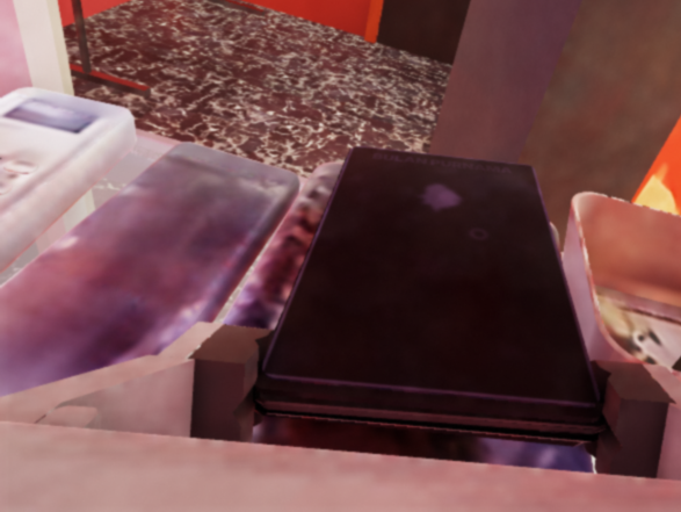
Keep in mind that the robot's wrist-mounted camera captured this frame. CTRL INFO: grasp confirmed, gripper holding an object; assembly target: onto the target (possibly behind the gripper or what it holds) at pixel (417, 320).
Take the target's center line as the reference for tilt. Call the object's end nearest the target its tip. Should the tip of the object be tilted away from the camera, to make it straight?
Yes
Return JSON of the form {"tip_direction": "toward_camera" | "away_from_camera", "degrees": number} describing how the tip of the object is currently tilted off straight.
{"tip_direction": "toward_camera", "degrees": 2.8}
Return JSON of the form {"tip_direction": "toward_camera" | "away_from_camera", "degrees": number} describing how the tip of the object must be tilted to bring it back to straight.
{"tip_direction": "away_from_camera", "degrees": 2.8}
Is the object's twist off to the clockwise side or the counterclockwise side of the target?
counterclockwise
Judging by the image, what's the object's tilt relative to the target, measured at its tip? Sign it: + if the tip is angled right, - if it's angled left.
8.6°
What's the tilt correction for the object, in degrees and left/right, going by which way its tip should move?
8.6° left
